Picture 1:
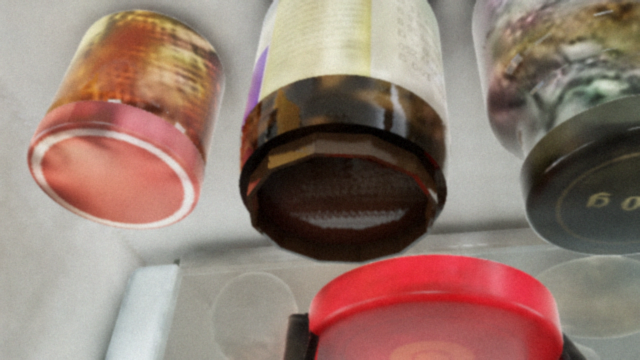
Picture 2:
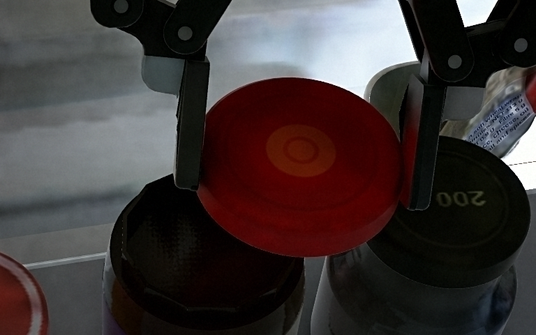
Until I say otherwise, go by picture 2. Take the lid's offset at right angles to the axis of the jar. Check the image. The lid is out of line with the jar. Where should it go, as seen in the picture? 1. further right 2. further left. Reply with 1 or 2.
2

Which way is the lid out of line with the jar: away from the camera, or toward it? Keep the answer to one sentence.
It is out of line away from the camera.
